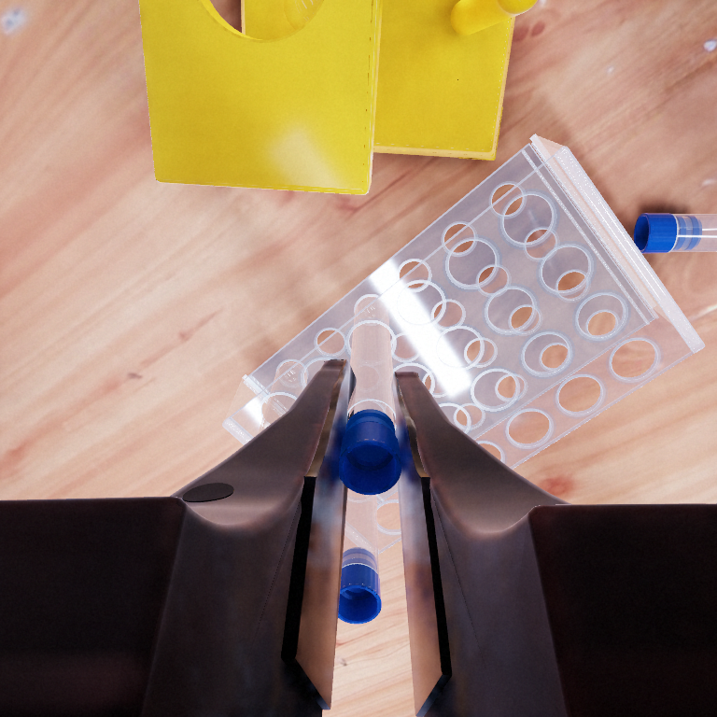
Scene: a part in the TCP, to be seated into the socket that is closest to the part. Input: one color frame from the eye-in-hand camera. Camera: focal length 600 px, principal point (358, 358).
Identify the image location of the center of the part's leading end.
(370, 427)
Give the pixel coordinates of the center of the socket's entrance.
(371, 421)
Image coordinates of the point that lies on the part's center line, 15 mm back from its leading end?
(369, 464)
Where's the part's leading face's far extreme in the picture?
(369, 448)
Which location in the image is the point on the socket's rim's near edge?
(371, 400)
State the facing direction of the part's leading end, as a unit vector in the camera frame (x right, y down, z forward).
[0.03, -0.39, 0.92]
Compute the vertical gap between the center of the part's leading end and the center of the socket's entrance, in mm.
3 mm
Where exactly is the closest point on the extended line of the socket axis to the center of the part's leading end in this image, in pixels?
(370, 429)
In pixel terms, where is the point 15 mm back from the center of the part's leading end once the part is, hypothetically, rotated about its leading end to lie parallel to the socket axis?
(369, 467)
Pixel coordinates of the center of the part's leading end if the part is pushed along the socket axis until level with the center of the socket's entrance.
(370, 419)
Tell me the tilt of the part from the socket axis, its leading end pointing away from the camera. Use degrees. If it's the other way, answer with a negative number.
3
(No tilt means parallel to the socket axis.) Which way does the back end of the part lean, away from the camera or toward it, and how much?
Toward the camera, 3 degrees.
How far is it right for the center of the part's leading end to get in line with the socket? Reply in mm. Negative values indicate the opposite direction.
0
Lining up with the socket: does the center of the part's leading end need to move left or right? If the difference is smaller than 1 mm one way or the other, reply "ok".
ok
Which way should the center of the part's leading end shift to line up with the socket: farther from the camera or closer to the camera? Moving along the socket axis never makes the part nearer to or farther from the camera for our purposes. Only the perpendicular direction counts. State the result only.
Farther
